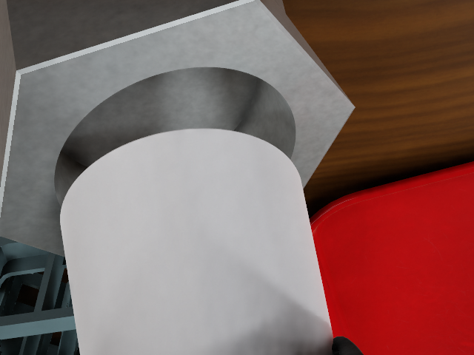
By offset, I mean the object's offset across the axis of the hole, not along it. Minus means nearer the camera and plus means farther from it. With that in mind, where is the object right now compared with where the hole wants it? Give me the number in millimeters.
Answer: +6.3 mm
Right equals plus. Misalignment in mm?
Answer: -4.2 mm
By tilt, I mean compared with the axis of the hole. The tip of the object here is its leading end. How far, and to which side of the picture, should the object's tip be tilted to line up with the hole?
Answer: 8° to the left
